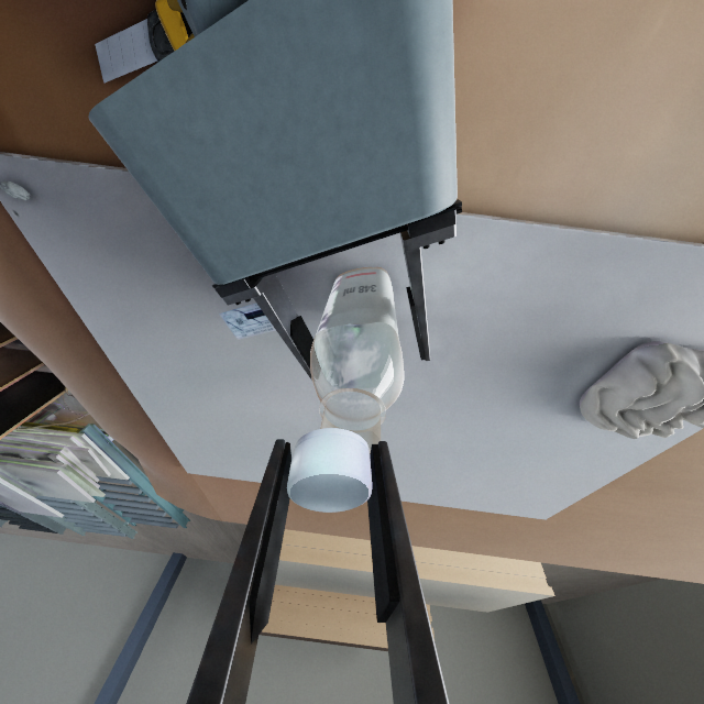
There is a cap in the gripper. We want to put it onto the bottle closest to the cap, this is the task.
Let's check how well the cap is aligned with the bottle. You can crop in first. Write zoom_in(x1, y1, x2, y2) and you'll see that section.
zoom_in(250, 380, 410, 540)
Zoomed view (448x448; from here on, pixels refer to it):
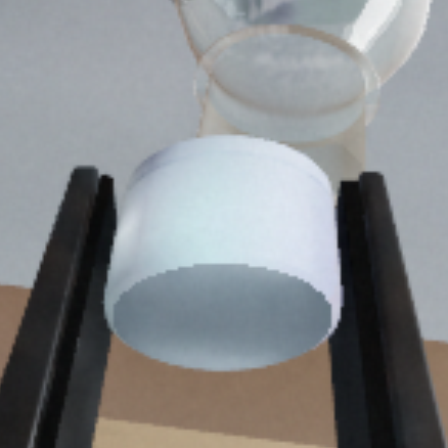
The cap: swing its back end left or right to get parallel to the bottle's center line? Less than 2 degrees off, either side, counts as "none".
left
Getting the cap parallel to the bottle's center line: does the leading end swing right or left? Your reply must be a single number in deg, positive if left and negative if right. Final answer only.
-6
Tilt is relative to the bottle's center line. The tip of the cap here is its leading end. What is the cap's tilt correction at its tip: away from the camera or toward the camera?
The tip needs 4° toward the camera.
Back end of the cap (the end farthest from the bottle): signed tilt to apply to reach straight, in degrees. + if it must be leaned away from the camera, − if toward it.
4°
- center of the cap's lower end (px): [229, 201]
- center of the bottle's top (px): [278, 178]
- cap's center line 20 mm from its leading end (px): [223, 318]
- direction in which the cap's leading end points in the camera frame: [-0.02, -0.57, 0.82]
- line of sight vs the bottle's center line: 59 degrees
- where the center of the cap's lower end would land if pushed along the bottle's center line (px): [233, 173]
